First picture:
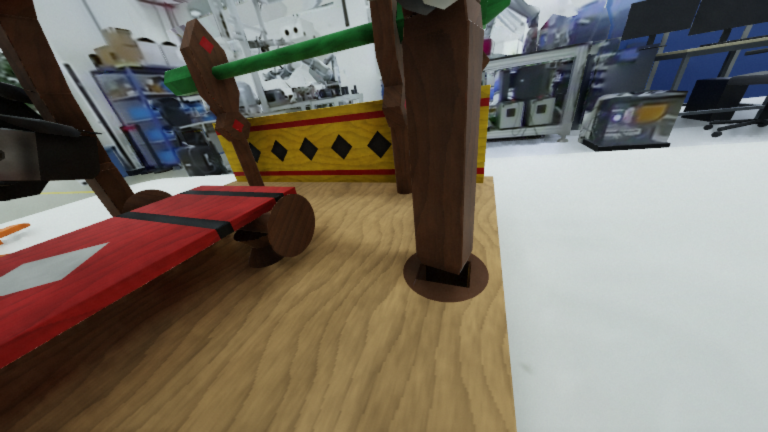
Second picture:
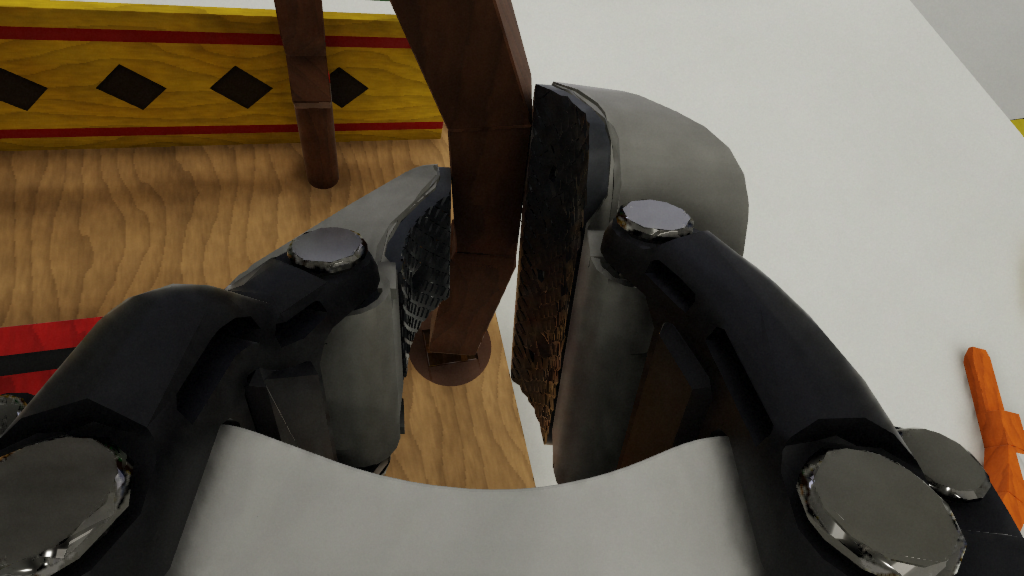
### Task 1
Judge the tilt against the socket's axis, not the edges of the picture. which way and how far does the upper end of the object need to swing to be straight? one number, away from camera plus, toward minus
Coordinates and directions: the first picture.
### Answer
-2°

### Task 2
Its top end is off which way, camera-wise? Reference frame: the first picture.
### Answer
Away from the camera.

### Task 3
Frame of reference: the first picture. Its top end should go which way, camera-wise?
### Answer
Toward the camera.

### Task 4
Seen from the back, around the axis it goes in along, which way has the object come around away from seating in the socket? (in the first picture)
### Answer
Clockwise

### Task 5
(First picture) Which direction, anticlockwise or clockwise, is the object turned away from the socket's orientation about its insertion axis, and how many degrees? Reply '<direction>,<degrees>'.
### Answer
clockwise,14

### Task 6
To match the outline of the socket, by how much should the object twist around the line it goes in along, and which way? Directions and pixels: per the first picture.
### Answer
Anticlockwise, 14°.
